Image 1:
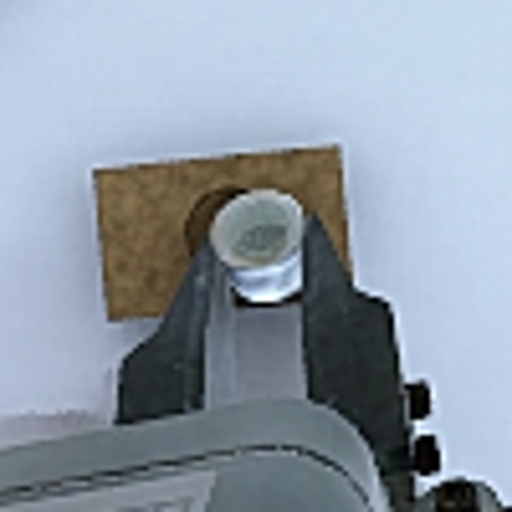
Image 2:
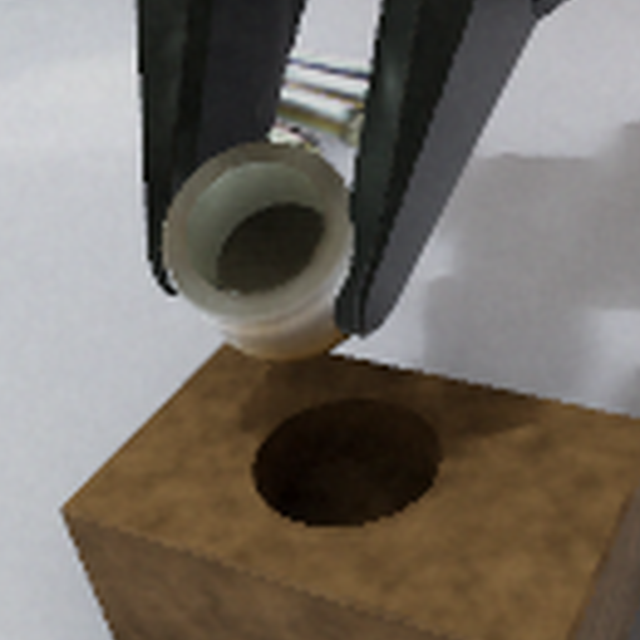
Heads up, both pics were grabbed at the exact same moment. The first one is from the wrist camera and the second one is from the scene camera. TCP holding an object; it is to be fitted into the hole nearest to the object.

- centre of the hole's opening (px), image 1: (231, 232)
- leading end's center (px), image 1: (272, 268)
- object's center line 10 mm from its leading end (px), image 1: (259, 233)
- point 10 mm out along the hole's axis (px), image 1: (227, 229)
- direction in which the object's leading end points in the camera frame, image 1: [0.25, 0.52, 0.82]
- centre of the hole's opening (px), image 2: (346, 458)
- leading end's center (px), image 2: (298, 289)
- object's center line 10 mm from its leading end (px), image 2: (261, 236)
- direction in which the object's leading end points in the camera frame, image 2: [0.20, 0.30, 0.93]
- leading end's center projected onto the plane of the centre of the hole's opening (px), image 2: (316, 392)
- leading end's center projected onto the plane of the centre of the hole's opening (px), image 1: (274, 269)
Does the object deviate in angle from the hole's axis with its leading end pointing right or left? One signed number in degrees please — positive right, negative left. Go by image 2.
+12
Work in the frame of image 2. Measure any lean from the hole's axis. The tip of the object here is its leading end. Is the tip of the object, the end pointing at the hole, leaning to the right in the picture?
Yes
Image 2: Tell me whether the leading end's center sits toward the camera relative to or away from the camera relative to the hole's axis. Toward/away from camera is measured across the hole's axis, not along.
away
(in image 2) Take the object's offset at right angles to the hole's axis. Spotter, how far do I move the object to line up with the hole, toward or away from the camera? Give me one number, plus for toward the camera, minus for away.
+9.7 mm
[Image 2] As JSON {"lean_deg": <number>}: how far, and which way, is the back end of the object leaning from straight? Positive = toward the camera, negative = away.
{"lean_deg": 32}
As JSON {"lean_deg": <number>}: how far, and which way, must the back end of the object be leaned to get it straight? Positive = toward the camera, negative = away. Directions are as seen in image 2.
{"lean_deg": -32}
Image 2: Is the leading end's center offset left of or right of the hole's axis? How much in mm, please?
left, 1.6 mm
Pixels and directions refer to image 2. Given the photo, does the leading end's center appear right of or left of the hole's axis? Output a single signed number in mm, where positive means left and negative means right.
+1.6
